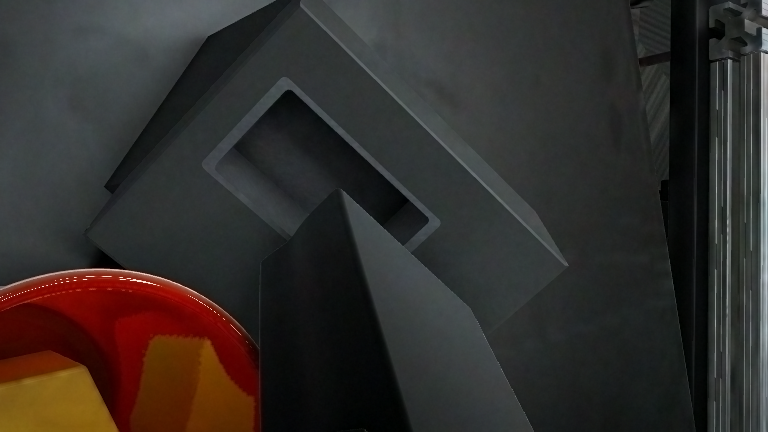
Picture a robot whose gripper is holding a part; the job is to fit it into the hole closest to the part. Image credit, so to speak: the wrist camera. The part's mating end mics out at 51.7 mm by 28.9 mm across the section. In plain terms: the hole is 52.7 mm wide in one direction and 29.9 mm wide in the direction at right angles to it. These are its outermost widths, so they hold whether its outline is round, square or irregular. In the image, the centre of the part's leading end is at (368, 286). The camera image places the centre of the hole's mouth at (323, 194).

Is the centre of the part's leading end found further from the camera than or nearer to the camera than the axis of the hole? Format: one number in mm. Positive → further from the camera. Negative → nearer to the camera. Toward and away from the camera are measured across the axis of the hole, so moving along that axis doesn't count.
20.6

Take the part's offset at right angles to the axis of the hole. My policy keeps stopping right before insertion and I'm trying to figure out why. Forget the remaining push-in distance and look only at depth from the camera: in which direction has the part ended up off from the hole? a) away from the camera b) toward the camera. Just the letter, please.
a

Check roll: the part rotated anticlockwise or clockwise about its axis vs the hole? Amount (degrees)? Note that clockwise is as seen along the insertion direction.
1 degree clockwise

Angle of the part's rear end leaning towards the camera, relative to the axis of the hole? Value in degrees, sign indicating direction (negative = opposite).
1

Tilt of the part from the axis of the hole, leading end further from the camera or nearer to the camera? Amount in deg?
1 degree further

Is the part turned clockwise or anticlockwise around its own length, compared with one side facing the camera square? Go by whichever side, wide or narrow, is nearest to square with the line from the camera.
anticlockwise

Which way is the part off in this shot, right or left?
It's off to the right.

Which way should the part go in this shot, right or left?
It should go left.

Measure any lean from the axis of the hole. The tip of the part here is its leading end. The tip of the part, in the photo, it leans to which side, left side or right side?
left

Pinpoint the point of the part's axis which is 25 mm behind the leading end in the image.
(381, 332)

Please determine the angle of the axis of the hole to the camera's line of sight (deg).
20

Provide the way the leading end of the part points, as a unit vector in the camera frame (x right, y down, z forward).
[-0.14, -0.35, 0.93]

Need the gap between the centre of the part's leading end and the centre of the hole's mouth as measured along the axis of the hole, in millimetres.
13.9

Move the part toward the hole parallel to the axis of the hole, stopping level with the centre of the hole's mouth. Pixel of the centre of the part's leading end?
(366, 263)

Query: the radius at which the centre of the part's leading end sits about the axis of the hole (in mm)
23.6
